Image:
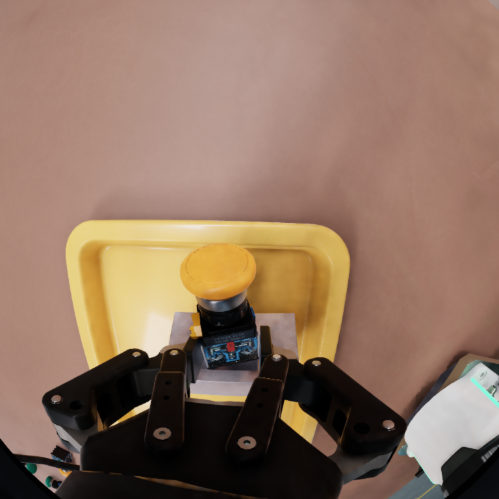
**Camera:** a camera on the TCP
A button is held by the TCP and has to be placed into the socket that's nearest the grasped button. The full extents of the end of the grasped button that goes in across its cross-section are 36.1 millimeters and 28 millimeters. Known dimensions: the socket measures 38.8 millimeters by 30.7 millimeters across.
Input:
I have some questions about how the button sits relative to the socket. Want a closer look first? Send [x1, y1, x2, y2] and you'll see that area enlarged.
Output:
[100, 190, 300, 390]
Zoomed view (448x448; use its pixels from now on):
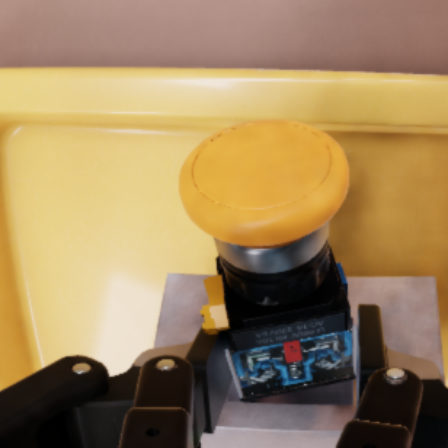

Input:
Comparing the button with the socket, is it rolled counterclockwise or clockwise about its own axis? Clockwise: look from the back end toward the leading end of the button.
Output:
Counterclockwise

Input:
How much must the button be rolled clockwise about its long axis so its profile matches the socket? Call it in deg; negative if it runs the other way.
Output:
+14

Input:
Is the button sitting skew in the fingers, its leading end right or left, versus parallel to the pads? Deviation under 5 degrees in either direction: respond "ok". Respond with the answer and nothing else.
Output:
ok

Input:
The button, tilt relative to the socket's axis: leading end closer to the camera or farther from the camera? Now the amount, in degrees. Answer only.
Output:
11 degrees closer

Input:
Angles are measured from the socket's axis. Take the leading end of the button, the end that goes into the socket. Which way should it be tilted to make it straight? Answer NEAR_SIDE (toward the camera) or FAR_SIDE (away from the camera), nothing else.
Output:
FAR_SIDE

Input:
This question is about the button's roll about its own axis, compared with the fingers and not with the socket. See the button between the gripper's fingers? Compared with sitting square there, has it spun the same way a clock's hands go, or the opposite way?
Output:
It has spun the opposite way to a clock's hands, by 15°.

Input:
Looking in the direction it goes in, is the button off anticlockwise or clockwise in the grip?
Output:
anticlockwise

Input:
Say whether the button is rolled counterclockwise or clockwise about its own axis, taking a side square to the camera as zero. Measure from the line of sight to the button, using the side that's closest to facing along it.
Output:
Counterclockwise

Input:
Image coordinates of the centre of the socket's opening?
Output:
(292, 359)

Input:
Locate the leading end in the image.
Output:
(291, 354)

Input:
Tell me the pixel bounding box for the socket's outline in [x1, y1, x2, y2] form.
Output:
[227, 315, 353, 405]

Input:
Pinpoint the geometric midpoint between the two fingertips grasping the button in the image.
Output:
(296, 332)

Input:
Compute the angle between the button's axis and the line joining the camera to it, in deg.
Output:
33

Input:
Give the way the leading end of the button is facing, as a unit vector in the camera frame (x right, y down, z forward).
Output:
[0.04, 0.82, 0.58]

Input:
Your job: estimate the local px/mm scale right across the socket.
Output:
3.1

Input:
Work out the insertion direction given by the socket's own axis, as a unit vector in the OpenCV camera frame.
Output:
[0.02, 0.69, 0.72]

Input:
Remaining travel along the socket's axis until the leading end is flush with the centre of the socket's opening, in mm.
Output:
3.6 mm

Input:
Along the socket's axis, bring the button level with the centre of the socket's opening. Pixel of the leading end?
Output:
(292, 358)

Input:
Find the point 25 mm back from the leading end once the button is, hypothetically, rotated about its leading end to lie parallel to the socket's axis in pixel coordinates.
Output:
(284, 320)
